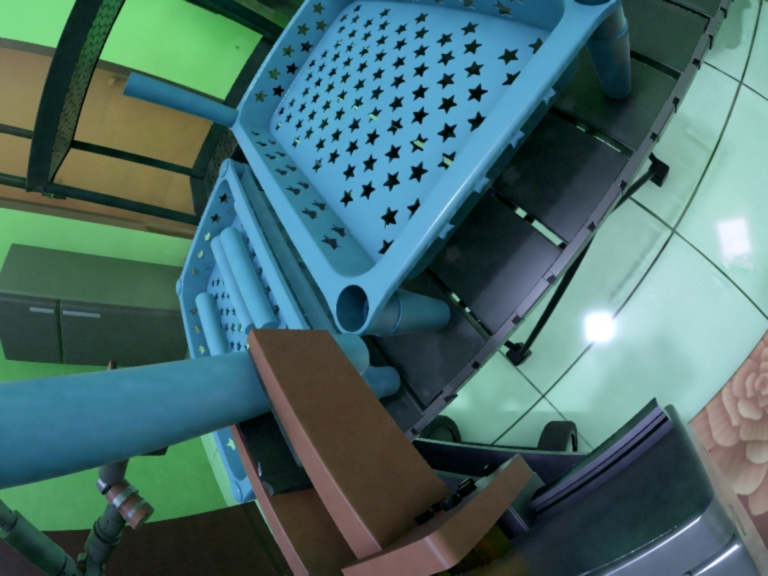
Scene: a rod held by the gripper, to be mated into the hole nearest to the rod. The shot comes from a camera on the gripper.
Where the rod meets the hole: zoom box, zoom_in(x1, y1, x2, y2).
zoom_in(170, 270, 450, 550)
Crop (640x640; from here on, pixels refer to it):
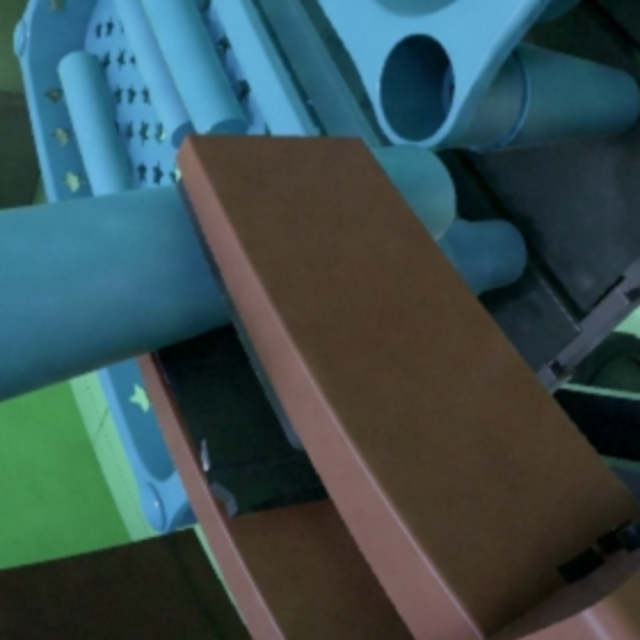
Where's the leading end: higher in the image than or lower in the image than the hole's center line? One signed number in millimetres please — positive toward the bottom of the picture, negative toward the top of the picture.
18.5
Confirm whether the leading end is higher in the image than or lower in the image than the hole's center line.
lower
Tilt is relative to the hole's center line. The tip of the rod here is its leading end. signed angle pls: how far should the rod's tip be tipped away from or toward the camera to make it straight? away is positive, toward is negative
-7°
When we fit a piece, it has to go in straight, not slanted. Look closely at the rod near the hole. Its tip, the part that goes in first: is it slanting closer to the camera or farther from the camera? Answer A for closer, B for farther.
B
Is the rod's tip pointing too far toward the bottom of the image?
No
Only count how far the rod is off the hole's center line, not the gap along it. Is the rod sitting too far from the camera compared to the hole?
No
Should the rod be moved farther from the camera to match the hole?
Yes
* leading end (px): [417, 193]
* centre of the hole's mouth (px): [414, 87]
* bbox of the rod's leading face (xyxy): [378, 142, 459, 242]
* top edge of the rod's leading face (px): [412, 142]
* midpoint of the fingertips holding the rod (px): [234, 222]
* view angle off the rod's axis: 40°
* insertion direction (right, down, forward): [0.65, 0.10, 0.75]
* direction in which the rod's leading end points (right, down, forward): [0.54, -0.03, 0.84]
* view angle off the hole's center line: 46°
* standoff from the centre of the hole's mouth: 3.7 mm
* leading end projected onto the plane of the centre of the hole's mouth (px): [432, 192]
